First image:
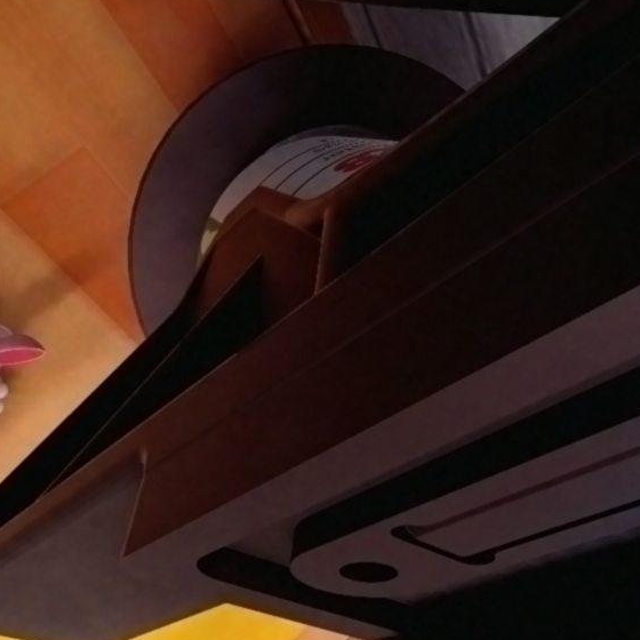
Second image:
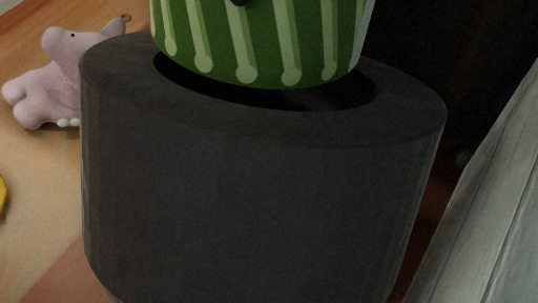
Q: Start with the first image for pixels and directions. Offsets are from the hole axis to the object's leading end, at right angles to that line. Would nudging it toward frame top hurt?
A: No
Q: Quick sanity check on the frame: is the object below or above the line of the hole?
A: Below
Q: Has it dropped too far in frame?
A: Yes
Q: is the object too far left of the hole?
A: yes
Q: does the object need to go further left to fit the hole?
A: no
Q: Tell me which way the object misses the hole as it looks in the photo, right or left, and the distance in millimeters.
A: Left, 6.7 millimeters
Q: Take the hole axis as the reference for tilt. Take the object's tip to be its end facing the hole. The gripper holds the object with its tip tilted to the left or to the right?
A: The tip is tilted to the left.
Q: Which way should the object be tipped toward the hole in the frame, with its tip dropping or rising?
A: dropping
